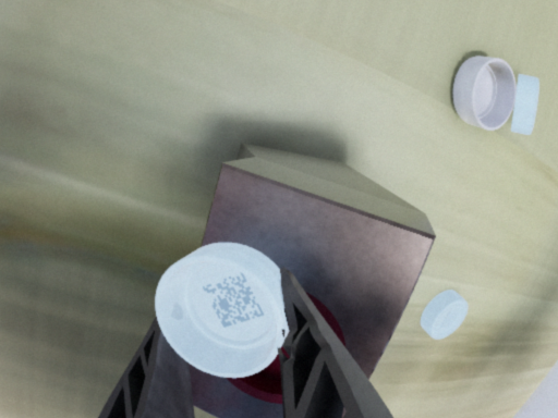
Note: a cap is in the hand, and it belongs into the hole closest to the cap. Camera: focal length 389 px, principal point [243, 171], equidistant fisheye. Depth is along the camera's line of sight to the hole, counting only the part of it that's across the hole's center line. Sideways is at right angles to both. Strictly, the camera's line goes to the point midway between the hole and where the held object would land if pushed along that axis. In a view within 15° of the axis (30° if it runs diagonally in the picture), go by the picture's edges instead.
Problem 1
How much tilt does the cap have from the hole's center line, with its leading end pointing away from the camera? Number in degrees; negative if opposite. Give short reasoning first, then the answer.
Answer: Leading end at [234, 299]
10 mm back along its center line: [218, 316]
If it were straight, that would be at [218, 315]
The difference has a component of 0.3 px further from the camera
At about 3.4 px/mm, that's 0.3 / 3.4 = 0.1 mm
Its rear end leans asin(0.1 / 10) = 1° that way, so its leading end points nearer to the camera
So: -1
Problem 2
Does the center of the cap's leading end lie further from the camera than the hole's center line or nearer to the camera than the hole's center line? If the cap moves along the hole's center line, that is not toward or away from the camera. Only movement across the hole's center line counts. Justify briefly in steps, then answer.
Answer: Leading end at [234, 299], hole at [272, 347]
Gap along the axis ≈ 13.6 mm
Pushed straight in, it lands at [252, 281]
Its miss has a component of 42.0 px nearer to the camera
Scale that way ≈ 2.86 px/mm
Offset = 42.0 / 2.86 = 14.7 mm
So: nearer
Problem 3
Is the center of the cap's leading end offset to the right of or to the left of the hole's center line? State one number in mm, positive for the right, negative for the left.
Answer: -16.7
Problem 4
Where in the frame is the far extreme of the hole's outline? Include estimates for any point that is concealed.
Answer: [243, 381]
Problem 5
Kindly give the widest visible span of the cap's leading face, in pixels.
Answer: 123
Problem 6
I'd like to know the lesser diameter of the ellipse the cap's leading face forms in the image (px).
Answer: 103
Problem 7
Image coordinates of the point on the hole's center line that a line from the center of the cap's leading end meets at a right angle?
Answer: [258, 371]
